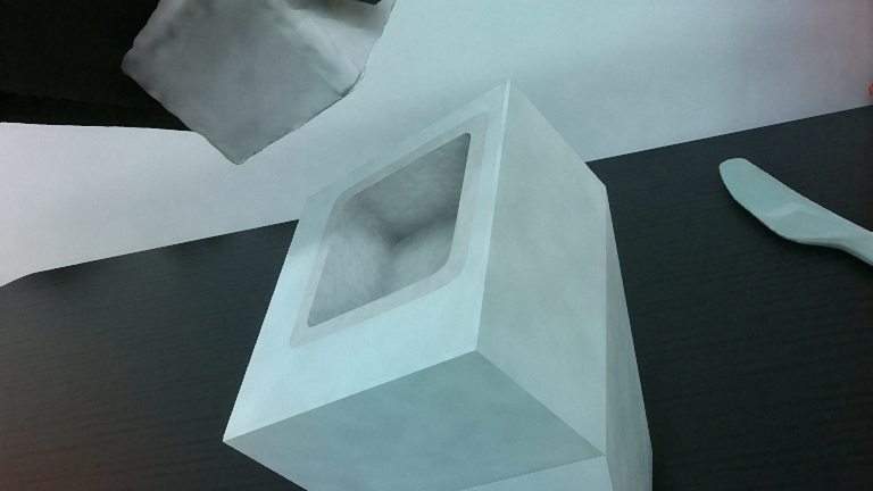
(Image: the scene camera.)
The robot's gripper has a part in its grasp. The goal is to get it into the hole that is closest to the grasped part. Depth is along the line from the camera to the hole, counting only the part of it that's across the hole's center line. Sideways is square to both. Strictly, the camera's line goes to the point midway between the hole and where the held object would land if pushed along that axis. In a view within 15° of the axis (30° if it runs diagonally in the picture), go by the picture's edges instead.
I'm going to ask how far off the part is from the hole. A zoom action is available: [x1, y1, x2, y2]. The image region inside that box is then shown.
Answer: [180, 0, 660, 480]
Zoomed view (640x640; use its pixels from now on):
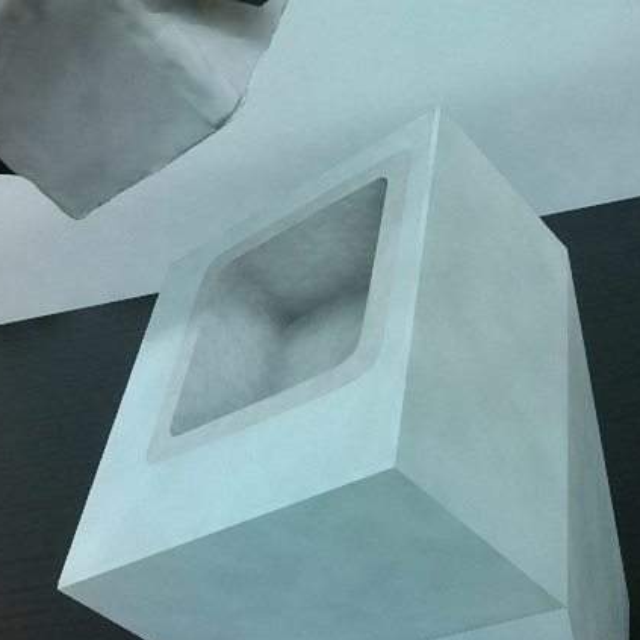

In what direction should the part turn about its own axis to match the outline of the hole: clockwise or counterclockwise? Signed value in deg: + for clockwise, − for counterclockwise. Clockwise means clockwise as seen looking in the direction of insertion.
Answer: -3

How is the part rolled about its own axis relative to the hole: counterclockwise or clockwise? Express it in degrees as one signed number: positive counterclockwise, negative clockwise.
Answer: -3

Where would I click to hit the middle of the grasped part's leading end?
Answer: (195, 99)

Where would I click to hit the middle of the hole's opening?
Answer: (278, 305)

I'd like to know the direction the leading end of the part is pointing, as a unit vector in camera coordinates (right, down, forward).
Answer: [0.65, 0.57, 0.49]

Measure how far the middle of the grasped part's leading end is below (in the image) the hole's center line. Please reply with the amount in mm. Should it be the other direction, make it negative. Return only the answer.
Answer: -13

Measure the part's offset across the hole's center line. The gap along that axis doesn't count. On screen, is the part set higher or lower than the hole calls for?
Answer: higher

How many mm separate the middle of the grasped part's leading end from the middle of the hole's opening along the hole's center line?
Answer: 29 mm

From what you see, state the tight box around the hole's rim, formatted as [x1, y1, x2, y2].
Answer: [164, 170, 389, 444]

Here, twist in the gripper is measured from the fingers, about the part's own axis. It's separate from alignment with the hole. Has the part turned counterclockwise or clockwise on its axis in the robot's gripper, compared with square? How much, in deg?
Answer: clockwise, 1°

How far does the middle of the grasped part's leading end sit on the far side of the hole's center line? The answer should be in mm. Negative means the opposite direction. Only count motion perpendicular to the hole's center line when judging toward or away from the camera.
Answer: 0
